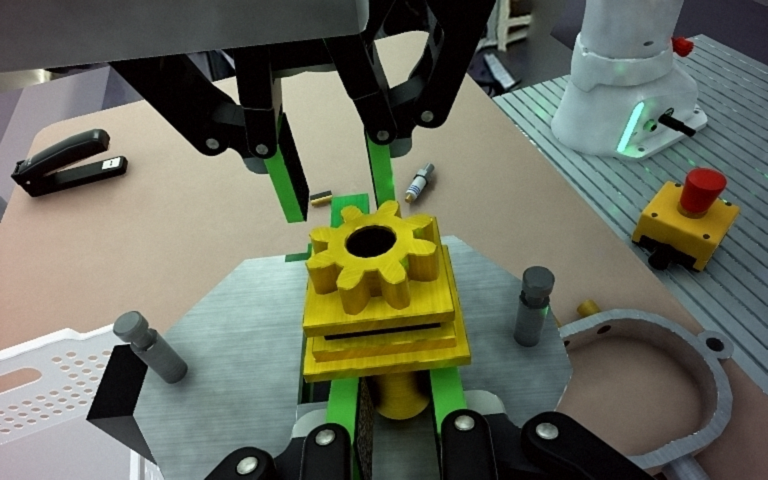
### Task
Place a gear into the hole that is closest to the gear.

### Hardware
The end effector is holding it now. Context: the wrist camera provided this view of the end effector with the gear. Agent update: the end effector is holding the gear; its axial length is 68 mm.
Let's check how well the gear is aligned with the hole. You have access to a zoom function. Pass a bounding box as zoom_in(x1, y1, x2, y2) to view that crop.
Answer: zoom_in(190, 70, 600, 480)
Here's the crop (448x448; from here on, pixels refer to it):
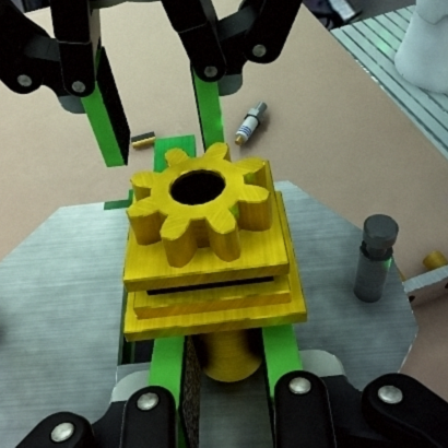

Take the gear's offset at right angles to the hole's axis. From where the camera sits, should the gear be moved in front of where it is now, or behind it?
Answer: behind

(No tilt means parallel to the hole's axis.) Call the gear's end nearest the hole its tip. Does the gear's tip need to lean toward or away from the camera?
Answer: It needs to lean away from the camera.

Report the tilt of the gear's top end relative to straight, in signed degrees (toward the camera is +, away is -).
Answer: -7.3°
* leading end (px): (230, 349)
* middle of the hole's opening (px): (171, 310)
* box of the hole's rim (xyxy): [117, 262, 225, 365]
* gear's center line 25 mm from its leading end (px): (220, 300)
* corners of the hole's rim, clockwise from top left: (125, 272), (219, 262), (225, 354), (117, 365)
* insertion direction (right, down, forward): [0.12, 0.67, 0.73]
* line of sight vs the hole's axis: 30.5°

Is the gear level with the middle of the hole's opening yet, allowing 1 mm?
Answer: no
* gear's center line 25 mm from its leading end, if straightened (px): (221, 310)
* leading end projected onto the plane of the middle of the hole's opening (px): (232, 361)
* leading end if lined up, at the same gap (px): (166, 297)
